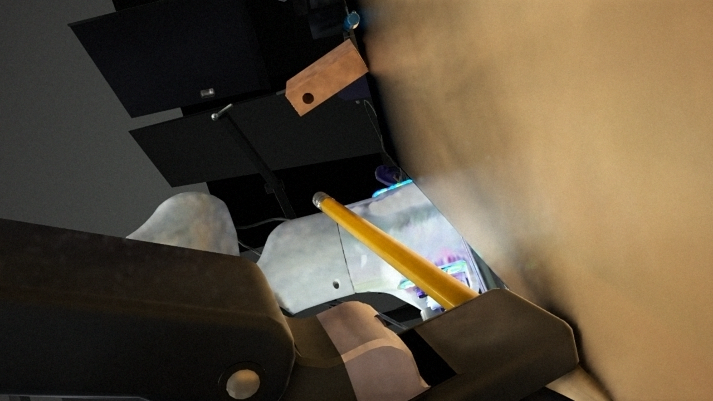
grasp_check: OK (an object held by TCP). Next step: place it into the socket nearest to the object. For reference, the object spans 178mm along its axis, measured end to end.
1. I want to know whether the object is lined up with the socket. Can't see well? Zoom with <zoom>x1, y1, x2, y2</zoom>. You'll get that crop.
<zoom>190, 10, 420, 240</zoom>
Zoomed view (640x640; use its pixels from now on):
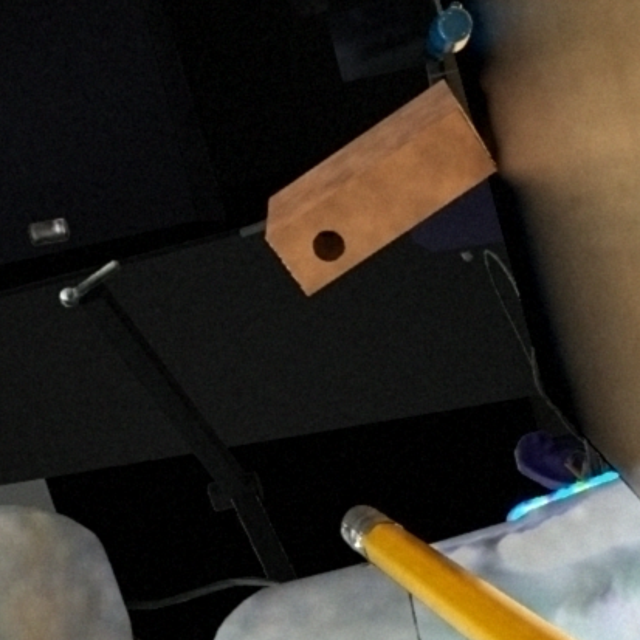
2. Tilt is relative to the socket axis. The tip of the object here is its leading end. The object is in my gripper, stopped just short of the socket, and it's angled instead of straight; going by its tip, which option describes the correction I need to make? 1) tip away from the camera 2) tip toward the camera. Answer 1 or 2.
2
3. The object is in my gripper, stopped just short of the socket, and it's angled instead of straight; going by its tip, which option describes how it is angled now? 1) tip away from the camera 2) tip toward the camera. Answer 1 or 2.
1
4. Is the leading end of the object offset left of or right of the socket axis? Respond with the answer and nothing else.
right
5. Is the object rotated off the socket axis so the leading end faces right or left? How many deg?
left, 14°
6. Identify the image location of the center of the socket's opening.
[328, 246]
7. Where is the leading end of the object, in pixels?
[362, 527]
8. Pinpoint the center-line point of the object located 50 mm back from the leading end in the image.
[455, 593]
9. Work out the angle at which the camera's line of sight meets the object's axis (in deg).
18°
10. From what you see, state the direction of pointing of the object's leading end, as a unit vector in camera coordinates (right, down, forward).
[-0.33, -0.19, 0.93]
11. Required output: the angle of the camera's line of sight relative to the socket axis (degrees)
16°
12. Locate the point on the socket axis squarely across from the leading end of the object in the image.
[346, 534]
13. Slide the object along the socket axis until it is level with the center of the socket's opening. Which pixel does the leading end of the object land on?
[338, 241]
